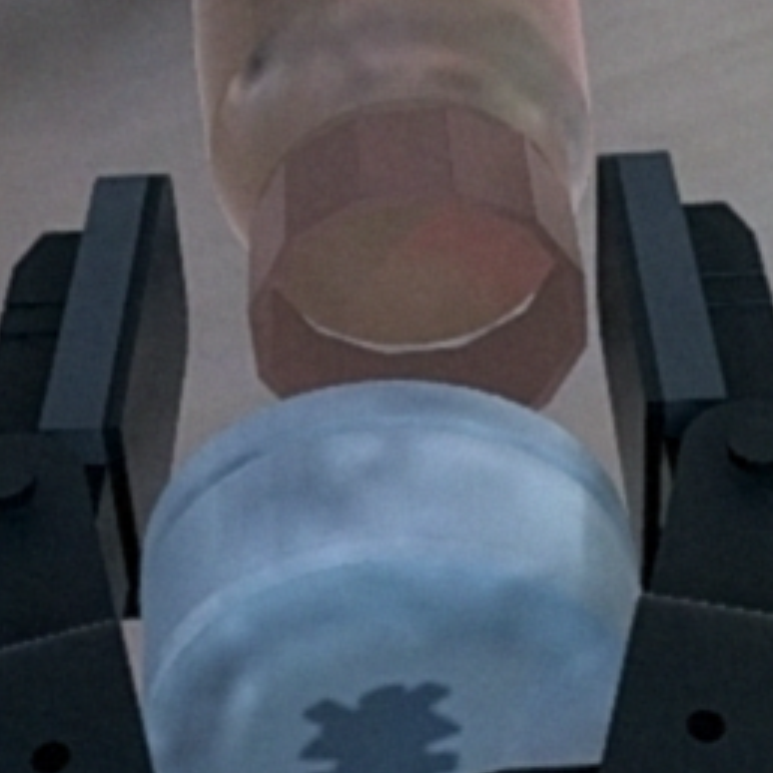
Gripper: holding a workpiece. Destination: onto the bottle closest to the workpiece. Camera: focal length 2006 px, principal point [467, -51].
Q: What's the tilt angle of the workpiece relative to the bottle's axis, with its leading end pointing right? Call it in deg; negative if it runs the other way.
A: 0.2
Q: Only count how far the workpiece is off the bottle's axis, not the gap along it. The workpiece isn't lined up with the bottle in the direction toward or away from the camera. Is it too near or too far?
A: Too near
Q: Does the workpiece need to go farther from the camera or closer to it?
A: Farther from the camera, by 7 mm.
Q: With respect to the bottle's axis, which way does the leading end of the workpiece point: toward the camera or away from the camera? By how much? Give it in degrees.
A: Toward, 0.1 degrees
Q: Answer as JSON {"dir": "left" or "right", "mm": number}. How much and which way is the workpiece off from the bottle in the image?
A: {"dir": "left", "mm": 4}
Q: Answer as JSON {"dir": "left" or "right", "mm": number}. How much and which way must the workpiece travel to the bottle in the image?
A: {"dir": "right", "mm": 4}
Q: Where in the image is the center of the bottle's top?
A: [420, 328]
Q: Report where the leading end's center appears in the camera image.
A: [388, 562]
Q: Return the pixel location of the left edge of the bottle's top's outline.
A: [246, 338]
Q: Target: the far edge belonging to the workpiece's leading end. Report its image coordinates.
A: [398, 724]
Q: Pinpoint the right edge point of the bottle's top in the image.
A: [592, 318]
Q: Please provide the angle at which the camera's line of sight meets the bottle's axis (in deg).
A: 41.2 degrees
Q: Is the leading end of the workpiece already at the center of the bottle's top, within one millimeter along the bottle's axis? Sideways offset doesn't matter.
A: No
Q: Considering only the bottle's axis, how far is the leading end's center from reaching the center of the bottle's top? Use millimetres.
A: 37 mm
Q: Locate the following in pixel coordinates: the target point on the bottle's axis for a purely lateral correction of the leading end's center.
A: [438, 619]
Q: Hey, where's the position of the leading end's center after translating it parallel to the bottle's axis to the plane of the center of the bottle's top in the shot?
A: [378, 273]
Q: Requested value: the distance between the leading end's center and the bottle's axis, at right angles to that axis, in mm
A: 8 mm
